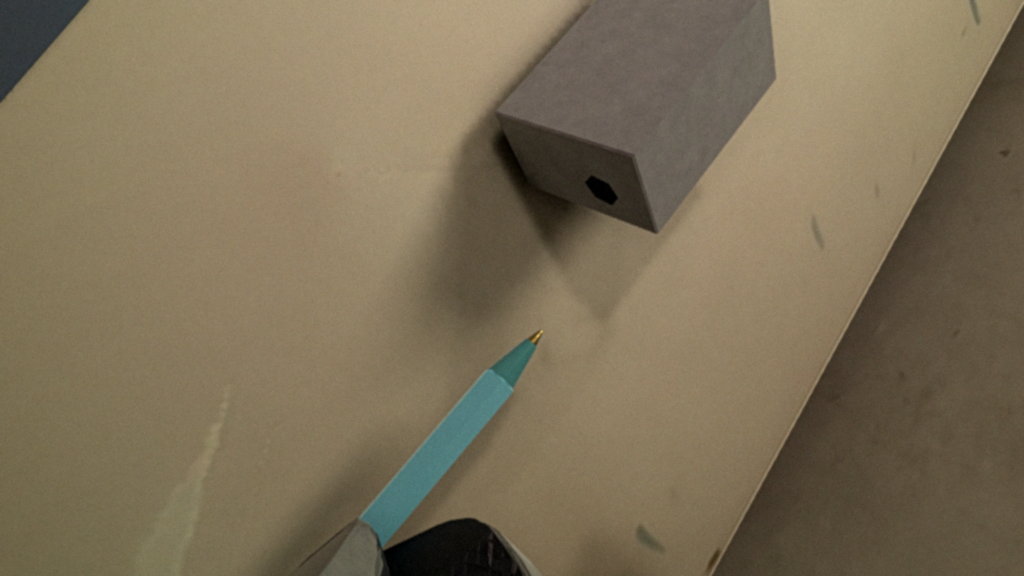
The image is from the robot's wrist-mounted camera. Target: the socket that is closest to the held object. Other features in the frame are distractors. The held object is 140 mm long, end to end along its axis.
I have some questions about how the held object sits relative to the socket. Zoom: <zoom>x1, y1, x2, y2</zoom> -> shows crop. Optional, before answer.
<zoom>340, 80, 690, 430</zoom>
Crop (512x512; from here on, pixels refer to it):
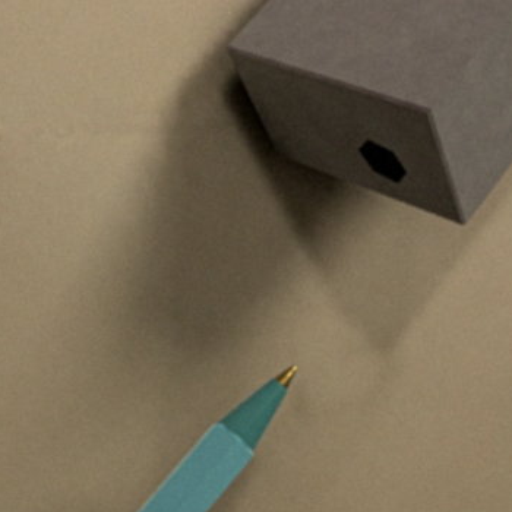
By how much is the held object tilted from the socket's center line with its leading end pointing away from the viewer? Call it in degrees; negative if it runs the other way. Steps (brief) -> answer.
Leading end at (294, 366)
20 mm back along its center line: (205, 472)
If it were straight, that would be at (210, 475)
The difference has a component of 0.9 px away from the viewer
At about 0.95 px/mm, that's 0.9 / 0.95 = 0.9 mm
Its back end leans asin(0.9 / 20) = 3° that way, so its leading end points toward the viewer
=> -3
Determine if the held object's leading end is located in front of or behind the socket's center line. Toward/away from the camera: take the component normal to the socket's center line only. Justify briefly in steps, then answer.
Leading end at (294, 366), socket at (382, 161)
Gap along the axis ≈ 32.4 mm
Pushed straight in, it lands at (420, 206)
Its miss has a component of 12.4 px away from the viewer
Scale that way ≈ 2.91 px/mm
Offset = 12.4 / 2.91 = 4.3 mm
=> Behind
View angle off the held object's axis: 78°
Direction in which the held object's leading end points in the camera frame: [0.64, -0.73, 0.23]
